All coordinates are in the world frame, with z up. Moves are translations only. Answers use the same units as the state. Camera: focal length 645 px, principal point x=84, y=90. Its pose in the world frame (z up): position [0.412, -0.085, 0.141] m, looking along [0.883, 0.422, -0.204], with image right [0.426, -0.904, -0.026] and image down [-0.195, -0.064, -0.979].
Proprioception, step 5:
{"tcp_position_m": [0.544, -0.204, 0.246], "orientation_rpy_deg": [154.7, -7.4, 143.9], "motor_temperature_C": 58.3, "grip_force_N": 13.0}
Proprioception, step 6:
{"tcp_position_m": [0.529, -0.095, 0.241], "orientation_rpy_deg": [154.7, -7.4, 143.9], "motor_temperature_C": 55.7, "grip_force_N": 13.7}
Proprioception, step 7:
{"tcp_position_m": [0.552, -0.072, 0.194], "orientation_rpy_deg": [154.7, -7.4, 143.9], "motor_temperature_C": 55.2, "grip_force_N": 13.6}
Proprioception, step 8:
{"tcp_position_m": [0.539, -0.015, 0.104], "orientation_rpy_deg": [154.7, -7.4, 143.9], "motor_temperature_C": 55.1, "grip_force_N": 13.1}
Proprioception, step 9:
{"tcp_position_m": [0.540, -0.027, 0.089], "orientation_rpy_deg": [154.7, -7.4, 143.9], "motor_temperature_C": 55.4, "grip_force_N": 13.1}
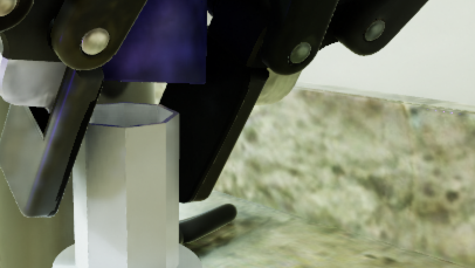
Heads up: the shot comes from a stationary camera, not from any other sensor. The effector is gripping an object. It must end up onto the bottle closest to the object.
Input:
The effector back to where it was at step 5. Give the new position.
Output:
[0.544, -0.204, 0.246]

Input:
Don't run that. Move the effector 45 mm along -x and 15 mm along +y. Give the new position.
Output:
[0.495, -0.012, 0.089]

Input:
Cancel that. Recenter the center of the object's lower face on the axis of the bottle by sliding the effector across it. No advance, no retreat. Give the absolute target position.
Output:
[0.541, -0.027, 0.089]
